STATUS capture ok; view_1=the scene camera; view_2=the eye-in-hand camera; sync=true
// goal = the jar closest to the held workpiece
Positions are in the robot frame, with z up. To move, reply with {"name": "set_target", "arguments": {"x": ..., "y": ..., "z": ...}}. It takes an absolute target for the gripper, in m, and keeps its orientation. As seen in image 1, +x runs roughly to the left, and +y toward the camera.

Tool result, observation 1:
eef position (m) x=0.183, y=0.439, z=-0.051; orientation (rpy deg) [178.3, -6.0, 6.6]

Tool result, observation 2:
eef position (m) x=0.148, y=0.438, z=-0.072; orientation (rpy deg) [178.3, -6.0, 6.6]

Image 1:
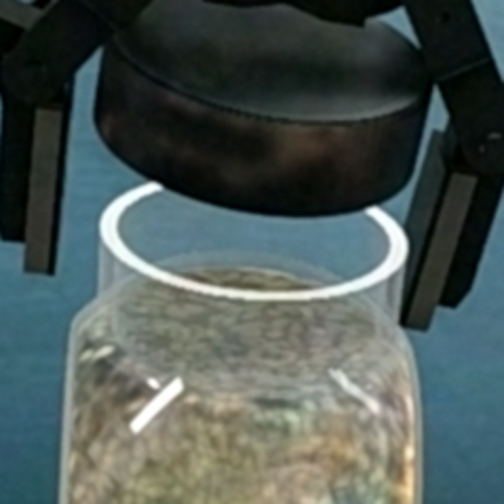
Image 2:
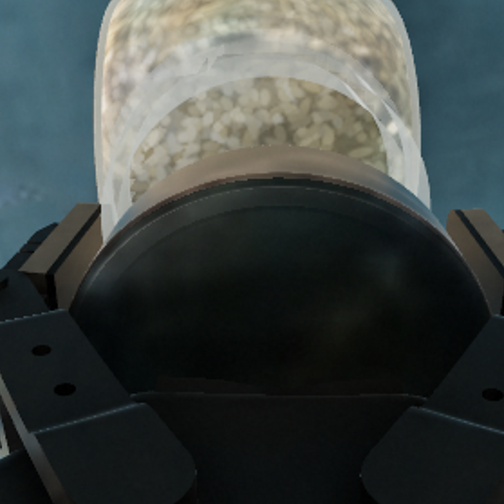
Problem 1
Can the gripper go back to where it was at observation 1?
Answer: {"name": "set_target", "arguments": {"x": 0.183, "y": 0.439, "z": -0.051}}
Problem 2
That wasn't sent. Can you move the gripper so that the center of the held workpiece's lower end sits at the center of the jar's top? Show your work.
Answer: Now at x=0.148, y=0.438, z=-0.072
Move by x=-0.002, y=0.014, z=-0.015
x: 0.148 - 0.002 = 0.146
y: 0.438 + 0.014 = 0.452
z: -0.072 - 0.015 = -0.087
=> {"name": "set_target", "arguments": {"x": 0.146, "y": 0.452, "z": -0.087}}
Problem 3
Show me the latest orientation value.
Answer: [178.3, -6.0, 6.6]
